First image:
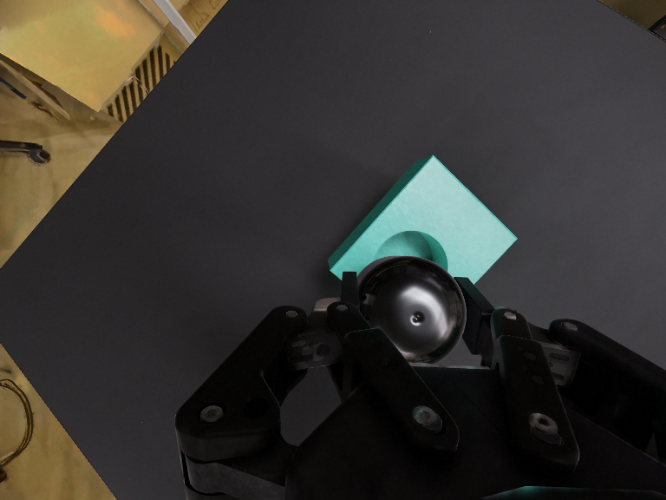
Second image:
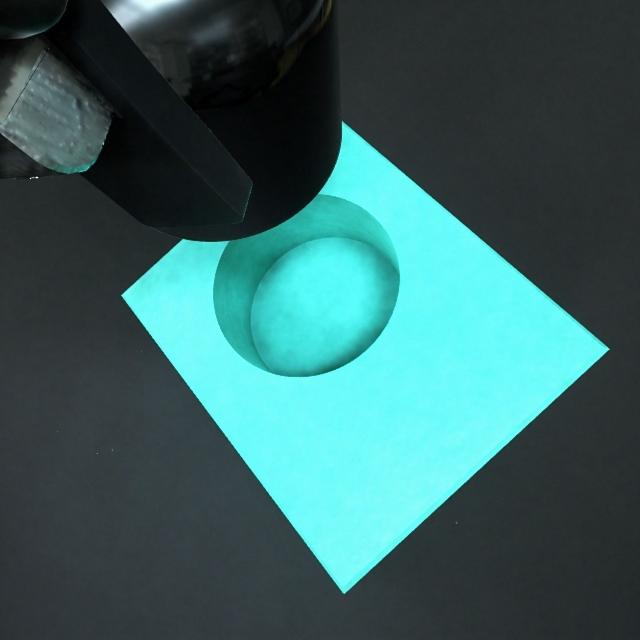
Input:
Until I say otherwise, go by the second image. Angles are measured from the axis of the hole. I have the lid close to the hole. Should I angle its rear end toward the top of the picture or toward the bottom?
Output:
Bottom
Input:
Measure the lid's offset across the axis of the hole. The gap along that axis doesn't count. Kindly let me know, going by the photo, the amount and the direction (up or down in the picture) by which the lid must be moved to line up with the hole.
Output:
Down, 21 mm
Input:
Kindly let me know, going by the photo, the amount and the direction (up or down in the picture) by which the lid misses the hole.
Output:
Up, 21 mm
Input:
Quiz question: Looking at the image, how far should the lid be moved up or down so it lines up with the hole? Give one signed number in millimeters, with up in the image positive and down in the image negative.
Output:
-21 mm
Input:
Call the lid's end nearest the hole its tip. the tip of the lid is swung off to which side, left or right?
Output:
left
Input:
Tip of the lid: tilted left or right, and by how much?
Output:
Left by 10.7°
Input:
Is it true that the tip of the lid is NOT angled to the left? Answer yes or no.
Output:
no
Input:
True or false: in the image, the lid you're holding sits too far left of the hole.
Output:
True
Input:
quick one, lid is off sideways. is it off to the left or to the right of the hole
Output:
to the left
